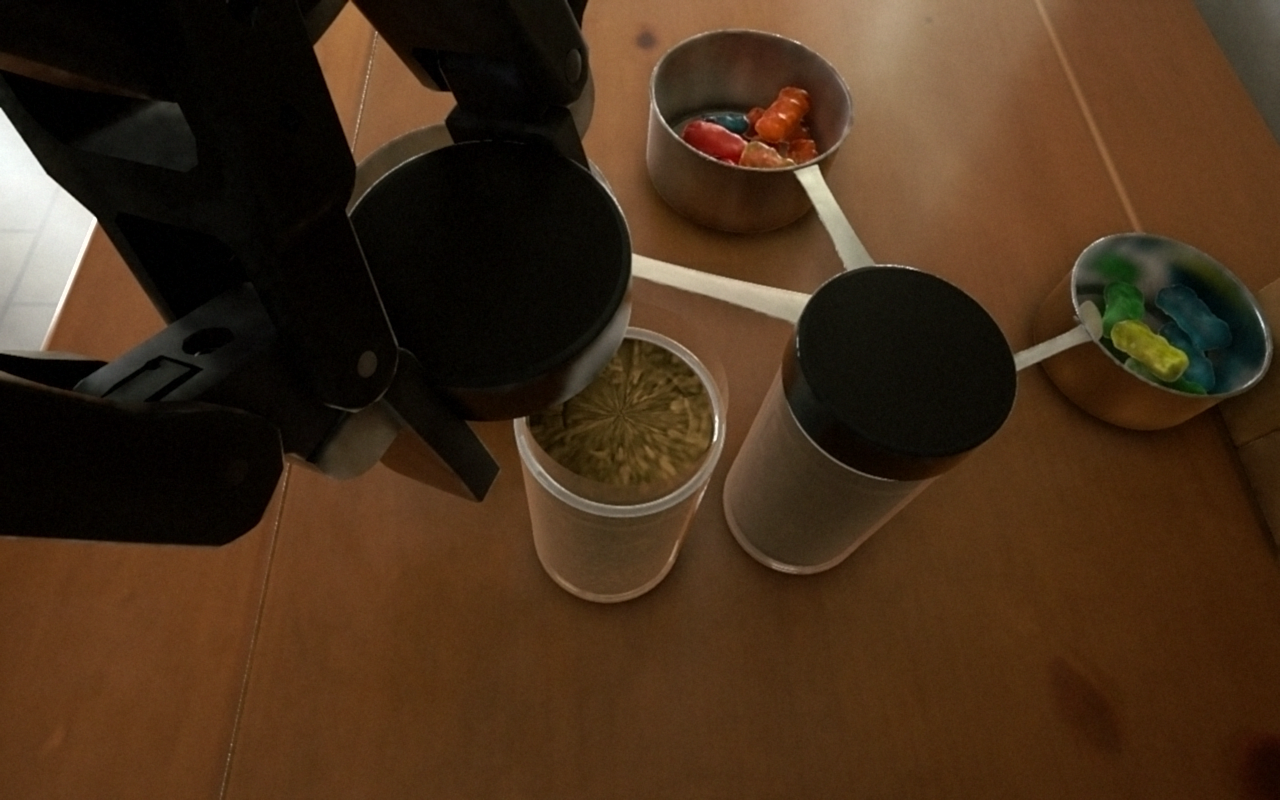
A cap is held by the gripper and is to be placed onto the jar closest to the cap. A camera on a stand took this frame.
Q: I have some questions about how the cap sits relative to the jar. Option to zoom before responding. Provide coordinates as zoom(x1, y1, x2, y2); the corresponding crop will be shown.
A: zoom(100, 0, 860, 760)
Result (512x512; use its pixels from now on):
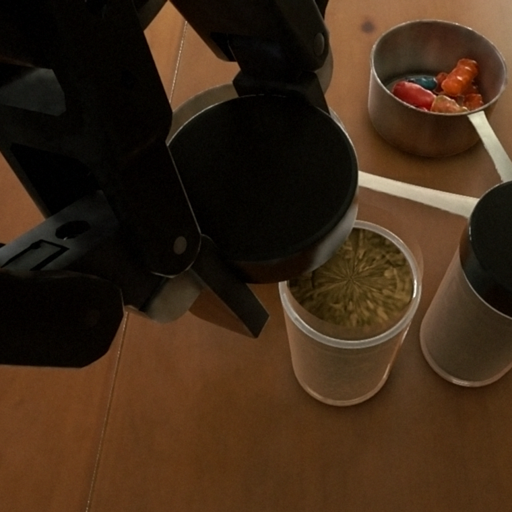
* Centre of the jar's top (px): (351, 277)
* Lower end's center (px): (266, 200)

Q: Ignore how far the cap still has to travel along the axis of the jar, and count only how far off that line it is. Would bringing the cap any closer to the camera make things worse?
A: No

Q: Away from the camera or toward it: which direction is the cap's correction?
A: Toward the camera.
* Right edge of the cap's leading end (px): (358, 196)
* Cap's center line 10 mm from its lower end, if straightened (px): (262, 174)

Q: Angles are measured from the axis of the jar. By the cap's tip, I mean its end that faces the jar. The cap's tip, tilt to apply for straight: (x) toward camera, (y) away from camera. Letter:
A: x

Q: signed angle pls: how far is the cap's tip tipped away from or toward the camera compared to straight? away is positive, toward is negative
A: +3°
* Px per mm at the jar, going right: 3.3
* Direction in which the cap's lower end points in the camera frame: [-0.03, 0.41, 0.91]

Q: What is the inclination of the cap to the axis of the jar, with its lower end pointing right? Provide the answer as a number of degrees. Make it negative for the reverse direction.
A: 3

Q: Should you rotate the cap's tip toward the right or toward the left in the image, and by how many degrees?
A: Toward the left, 3°
